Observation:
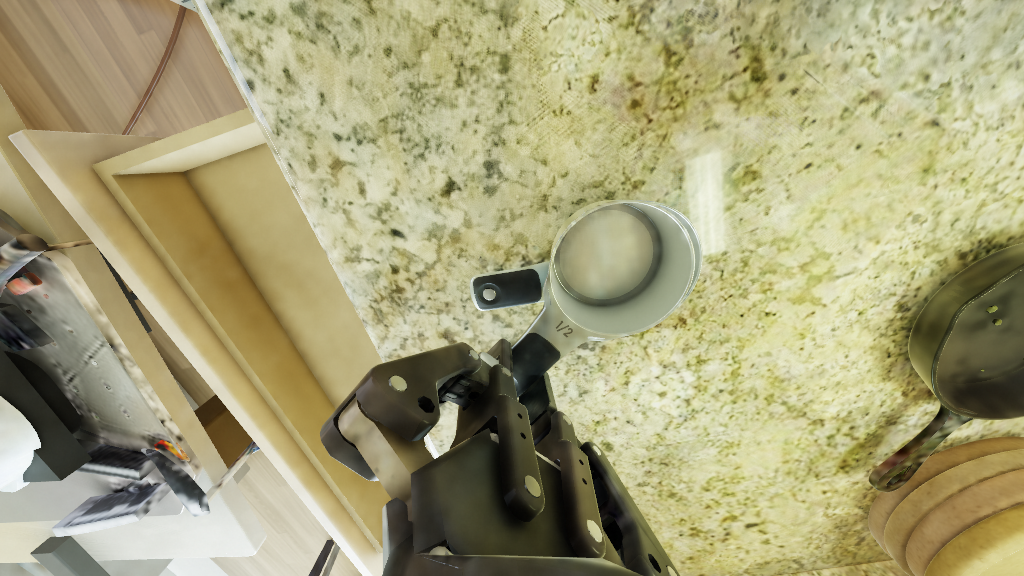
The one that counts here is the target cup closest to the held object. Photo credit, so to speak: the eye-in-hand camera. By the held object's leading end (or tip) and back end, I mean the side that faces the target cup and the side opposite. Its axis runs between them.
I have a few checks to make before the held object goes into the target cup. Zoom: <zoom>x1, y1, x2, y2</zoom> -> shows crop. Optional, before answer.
<zoom>410, 90, 760, 440</zoom>
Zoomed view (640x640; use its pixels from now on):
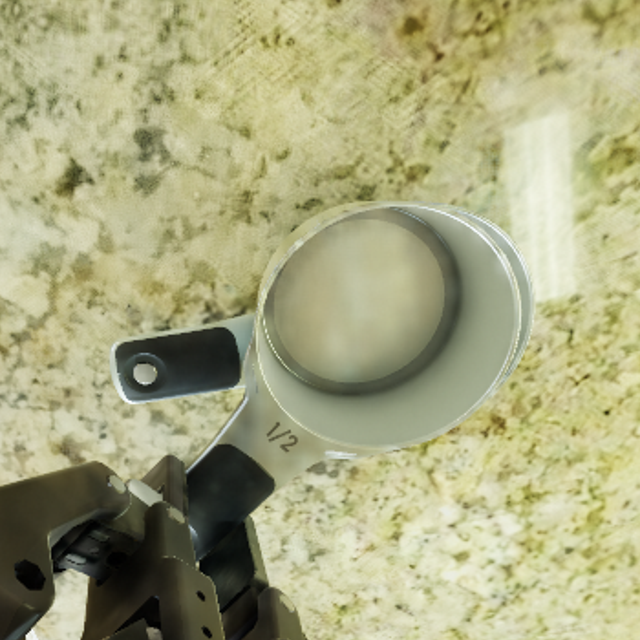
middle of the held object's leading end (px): [357, 304]
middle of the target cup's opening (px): [408, 329]
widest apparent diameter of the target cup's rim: 251 px
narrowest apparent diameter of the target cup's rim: 215 px
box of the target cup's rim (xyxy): [288, 209, 530, 433]
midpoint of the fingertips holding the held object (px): [190, 506]
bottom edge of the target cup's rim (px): [392, 434]
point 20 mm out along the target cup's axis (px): [429, 350]
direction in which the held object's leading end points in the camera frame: [0.06, -0.34, 0.94]
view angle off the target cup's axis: 27°
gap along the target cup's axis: 8.0 mm
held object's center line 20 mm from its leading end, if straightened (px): [374, 323]
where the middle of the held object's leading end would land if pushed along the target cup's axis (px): [351, 297]
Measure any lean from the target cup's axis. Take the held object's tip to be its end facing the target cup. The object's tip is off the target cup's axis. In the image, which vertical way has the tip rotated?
Down
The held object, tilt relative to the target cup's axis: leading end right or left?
right
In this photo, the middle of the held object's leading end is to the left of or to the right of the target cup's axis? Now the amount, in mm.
21.1 mm left
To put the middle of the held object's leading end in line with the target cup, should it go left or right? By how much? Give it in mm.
21.1 mm right
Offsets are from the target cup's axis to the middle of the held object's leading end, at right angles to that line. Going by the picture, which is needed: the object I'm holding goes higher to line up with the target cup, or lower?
lower
